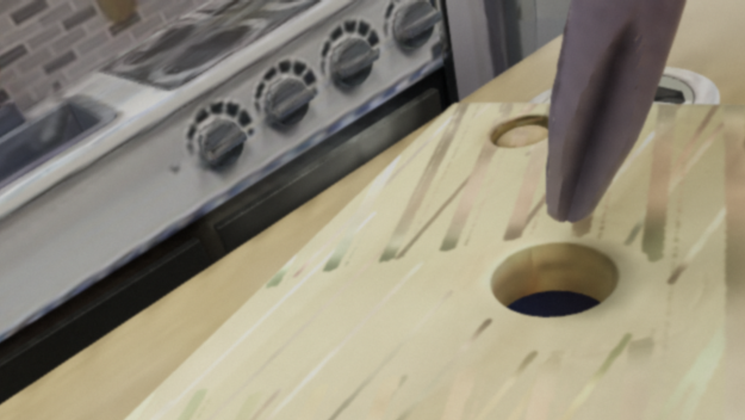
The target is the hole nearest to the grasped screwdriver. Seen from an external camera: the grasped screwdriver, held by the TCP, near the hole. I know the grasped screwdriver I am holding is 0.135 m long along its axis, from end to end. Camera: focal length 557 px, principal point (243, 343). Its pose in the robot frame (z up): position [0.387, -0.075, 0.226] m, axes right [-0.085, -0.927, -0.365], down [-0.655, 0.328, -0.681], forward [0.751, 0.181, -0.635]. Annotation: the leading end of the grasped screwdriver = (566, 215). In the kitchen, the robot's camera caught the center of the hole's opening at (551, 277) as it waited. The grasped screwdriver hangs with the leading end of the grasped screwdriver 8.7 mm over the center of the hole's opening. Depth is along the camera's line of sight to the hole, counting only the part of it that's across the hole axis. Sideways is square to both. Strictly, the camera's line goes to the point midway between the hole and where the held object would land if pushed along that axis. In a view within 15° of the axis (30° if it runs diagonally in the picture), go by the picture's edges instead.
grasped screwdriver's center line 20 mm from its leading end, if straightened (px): (566, 51)
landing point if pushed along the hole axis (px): (565, 269)
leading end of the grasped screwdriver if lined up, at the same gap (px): (550, 224)
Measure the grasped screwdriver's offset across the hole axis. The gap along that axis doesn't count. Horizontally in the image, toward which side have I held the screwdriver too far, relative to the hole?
The right.
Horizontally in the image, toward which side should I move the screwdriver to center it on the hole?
The left.
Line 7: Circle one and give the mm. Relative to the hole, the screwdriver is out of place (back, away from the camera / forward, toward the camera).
Back, away from the camera, 2 mm
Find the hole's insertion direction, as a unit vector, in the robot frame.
[0.00, 0.00, -1.00]
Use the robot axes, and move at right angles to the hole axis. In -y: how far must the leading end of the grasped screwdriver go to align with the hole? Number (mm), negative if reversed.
-2
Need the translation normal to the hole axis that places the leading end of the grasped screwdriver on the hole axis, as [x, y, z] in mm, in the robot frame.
[-0.6, 2.2, 0.0]
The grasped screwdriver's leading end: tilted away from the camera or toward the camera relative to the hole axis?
toward
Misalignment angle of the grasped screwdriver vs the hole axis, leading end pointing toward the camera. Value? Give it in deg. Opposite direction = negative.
5
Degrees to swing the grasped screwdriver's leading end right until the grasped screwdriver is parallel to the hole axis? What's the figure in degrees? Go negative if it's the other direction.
12
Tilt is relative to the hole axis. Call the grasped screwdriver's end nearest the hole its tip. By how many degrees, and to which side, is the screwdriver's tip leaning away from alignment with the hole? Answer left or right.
12 degrees, left
